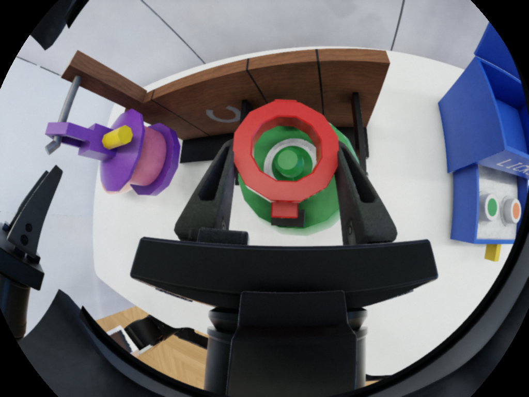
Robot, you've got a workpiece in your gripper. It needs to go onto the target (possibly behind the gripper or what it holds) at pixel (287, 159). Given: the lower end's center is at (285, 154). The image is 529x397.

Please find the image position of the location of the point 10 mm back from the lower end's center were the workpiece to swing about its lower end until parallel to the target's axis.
(281, 149)
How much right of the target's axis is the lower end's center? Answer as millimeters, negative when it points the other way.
0.5
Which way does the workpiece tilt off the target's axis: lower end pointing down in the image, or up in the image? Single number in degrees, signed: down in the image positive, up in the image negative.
2
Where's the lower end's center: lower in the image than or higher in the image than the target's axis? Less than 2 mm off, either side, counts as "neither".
neither
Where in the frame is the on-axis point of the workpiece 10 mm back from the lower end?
(286, 148)
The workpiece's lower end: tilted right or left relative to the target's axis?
left
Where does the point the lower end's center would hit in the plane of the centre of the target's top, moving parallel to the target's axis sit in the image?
(288, 158)
